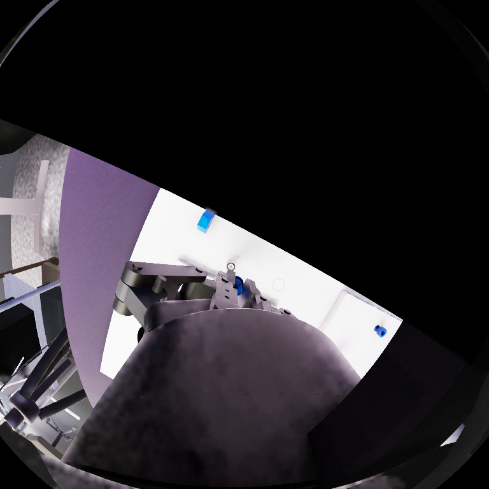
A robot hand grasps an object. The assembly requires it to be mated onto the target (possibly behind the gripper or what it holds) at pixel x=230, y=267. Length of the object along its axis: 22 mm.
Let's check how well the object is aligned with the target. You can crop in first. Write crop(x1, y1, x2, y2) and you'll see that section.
crop(210, 220, 310, 320)
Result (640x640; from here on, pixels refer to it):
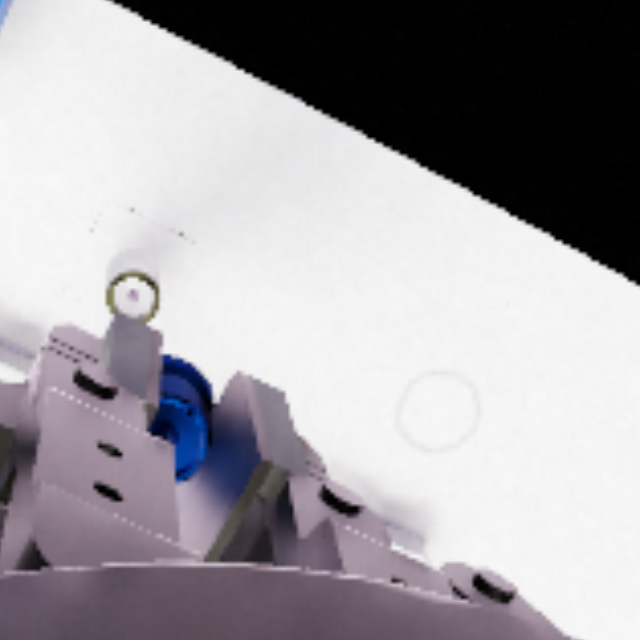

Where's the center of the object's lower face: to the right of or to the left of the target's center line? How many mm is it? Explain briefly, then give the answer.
Leading end at (165, 400), target at (132, 299)
Gap along the axis ≈ 12.7 mm
Pushed straight on, it lands at (164, 374)
Its miss has a component of 30.2 px right
Scale that way ≈ 6.73 px/mm
Offset = 30.2 / 6.73 = 4.5 mm
Answer: 4.5 mm right

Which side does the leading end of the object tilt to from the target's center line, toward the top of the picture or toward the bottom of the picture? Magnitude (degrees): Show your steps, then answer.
Leading end at (165, 400)
10 mm back along its center line: (163, 426)
If it were straight, that would be at (166, 422)
The difference has a component of 4.1 px toward the bottom of the picture
At about 7.06 px/mm, that's 4.1 / 7.06 = 0.6 mm
Its rear end leans asin(0.6 / 10) = 3° that way, so its leading end points toward the top of the picture
Answer: 3 degrees up

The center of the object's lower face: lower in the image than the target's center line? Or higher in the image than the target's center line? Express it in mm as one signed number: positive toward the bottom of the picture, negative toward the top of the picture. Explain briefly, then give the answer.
Leading end at (165, 400), target at (132, 299)
Gap along the axis ≈ 12.7 mm
Pushed straight on, it lands at (164, 374)
Its miss has a component of 75.5 px toward the bottom of the picture
Scale that way ≈ 6.49 px/mm
Offset = 75.5 / 6.49 = 11.6 mm
Answer: +11.6

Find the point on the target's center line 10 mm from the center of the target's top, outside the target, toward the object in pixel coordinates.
(132, 315)

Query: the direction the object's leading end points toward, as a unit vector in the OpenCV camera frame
[-0.01, -0.18, 0.98]
